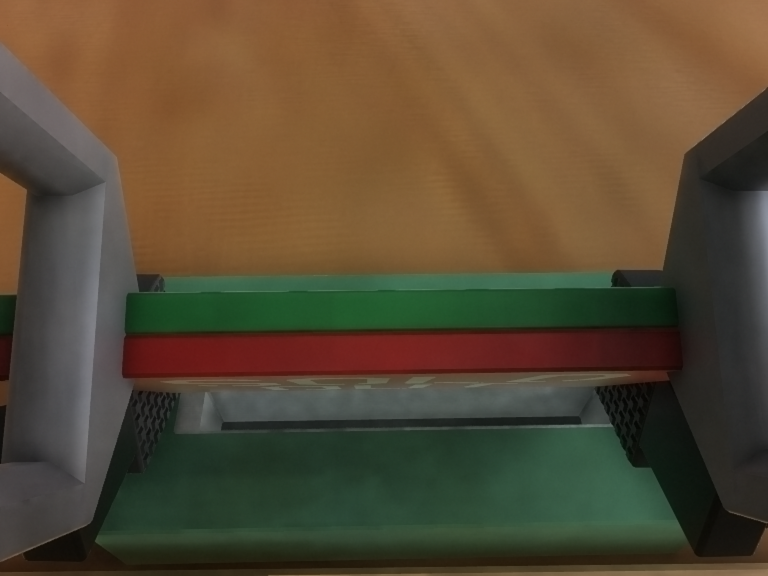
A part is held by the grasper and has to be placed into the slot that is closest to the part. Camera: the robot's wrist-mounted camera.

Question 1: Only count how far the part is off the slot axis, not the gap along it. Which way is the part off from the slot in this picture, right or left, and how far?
Left, 3.0 mm
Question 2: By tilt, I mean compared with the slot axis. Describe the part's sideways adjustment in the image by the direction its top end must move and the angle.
Left, 2.5°
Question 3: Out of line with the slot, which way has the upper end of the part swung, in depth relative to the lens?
Toward the lens
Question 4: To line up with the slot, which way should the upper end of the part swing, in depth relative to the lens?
Away from the lens
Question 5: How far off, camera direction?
1.5 mm too far from the camera.
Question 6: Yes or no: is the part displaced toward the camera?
No
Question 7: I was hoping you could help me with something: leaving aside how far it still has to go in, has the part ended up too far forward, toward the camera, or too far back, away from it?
back
